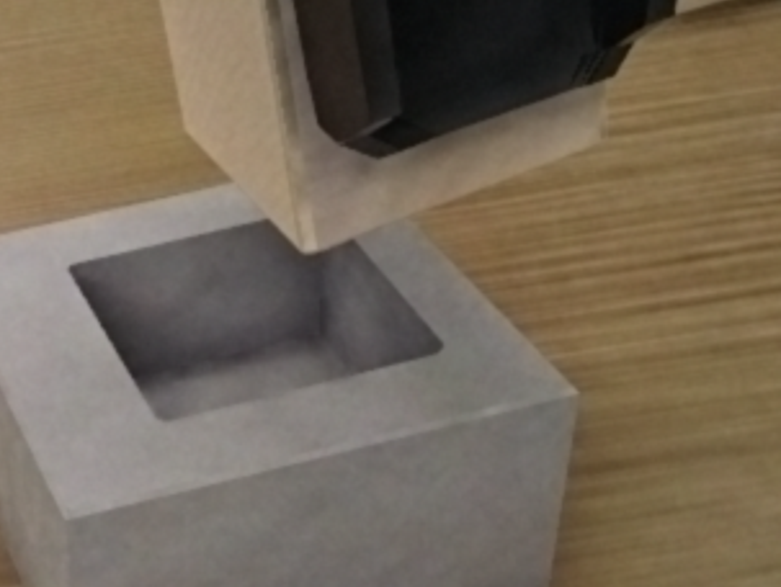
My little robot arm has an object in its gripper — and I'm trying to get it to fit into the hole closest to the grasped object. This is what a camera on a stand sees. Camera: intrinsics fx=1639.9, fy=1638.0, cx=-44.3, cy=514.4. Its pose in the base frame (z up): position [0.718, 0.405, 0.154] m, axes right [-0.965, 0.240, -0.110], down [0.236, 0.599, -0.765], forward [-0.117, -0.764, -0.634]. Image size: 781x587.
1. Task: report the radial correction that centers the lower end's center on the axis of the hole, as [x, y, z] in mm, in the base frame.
[9.7, -10.1, 0.0]
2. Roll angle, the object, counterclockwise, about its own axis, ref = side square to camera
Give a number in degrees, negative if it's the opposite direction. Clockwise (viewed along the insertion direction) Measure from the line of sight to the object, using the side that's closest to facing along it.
23
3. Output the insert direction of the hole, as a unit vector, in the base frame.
[0.00, 0.00, -1.00]
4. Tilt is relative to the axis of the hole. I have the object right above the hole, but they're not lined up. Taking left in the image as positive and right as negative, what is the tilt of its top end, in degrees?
9°
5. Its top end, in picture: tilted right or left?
left
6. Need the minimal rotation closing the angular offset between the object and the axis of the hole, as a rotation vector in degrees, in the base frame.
[-3, -8, 0]
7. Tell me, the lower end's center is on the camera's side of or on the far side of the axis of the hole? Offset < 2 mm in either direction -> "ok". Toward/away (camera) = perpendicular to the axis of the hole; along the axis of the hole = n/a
camera's side
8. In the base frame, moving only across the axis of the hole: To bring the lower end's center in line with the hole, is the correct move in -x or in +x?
+x
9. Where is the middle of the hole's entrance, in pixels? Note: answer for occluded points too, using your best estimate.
(248, 305)
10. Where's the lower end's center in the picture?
(385, 136)
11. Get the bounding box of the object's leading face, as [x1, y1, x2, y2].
[181, 30, 621, 260]
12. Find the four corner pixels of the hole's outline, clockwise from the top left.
(63, 265), (324, 205), (456, 351), (159, 423)
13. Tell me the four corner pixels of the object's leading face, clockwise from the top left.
(181, 130), (452, 30), (621, 142), (305, 260)
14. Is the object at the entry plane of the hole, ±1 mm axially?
no
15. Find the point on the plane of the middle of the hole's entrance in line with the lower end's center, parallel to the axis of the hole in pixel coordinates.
(373, 333)
